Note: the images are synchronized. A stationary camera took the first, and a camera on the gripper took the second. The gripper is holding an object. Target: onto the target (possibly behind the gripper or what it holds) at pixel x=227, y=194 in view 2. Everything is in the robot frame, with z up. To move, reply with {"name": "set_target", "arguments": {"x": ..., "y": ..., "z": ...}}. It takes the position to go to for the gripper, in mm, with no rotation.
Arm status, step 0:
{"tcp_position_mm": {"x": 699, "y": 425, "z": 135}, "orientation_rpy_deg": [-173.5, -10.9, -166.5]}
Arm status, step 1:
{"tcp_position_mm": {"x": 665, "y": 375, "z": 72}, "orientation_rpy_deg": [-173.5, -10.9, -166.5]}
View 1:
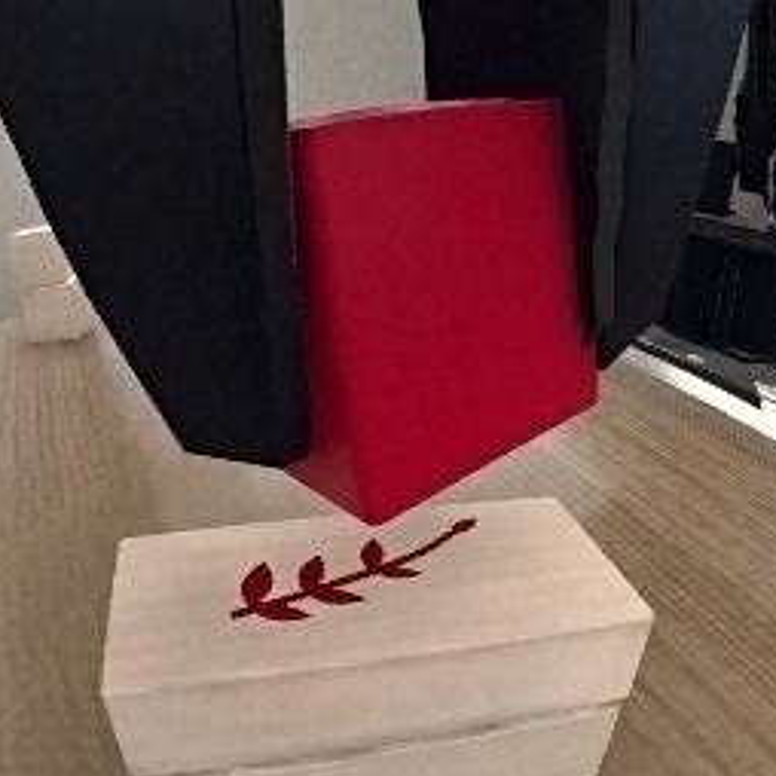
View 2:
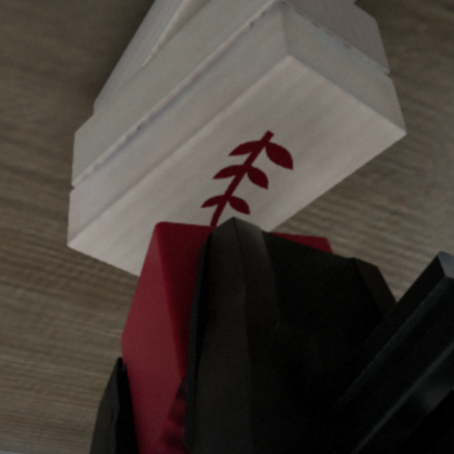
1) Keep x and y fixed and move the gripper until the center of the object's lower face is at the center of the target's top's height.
{"name": "set_target", "arguments": {"x": 665, "y": 375, "z": 52}}
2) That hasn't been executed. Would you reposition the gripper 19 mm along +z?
{"name": "set_target", "arguments": {"x": 665, "y": 375, "z": 91}}
